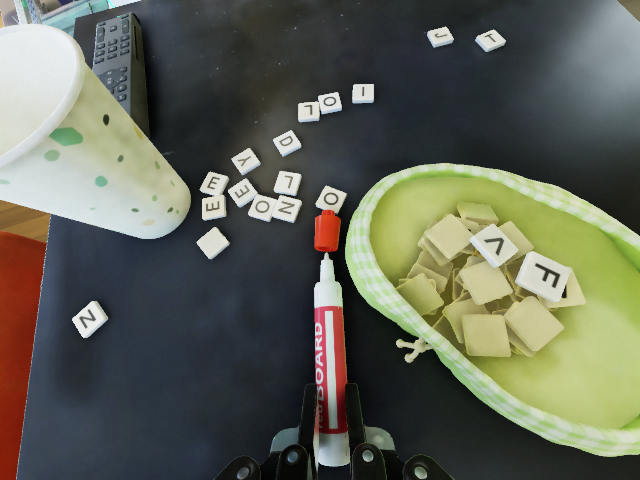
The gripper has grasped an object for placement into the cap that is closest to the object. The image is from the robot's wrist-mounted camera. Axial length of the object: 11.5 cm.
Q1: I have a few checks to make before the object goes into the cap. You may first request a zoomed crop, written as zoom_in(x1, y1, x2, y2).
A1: zoom_in(290, 220, 390, 320)
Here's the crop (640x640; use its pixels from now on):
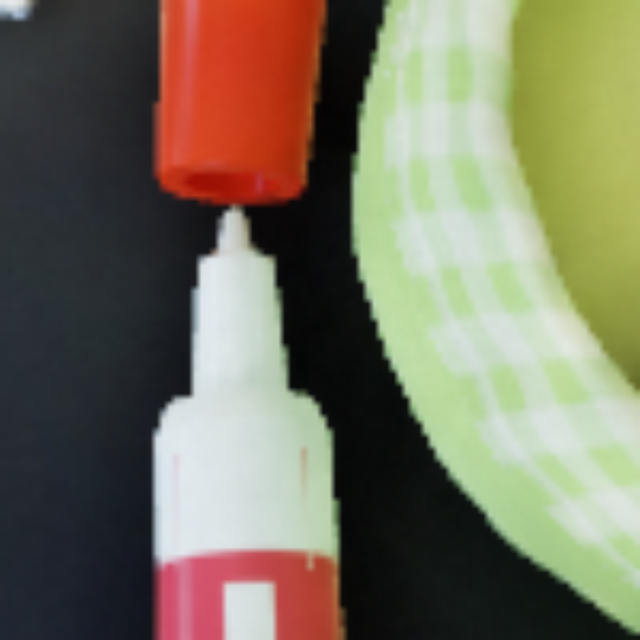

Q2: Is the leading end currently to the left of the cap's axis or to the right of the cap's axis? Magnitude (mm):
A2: 0 mm

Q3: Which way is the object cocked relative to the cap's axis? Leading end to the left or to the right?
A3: Left

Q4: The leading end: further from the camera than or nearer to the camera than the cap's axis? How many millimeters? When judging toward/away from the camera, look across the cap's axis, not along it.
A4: Unclear from this view: probably between 6 mm nearer and 5 mm further. I'd look again from closer, or from another side.

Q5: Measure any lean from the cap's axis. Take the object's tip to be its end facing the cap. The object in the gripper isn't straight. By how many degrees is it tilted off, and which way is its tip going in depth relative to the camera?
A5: 6°, tip away from the camera

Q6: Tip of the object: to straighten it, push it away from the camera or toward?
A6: Toward
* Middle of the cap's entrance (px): (230, 184)
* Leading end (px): (233, 210)
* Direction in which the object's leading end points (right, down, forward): [-0.03, -0.91, 0.42]
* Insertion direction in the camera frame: [0.07, -0.95, 0.31]
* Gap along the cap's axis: 3 mm
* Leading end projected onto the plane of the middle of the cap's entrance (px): (235, 186)
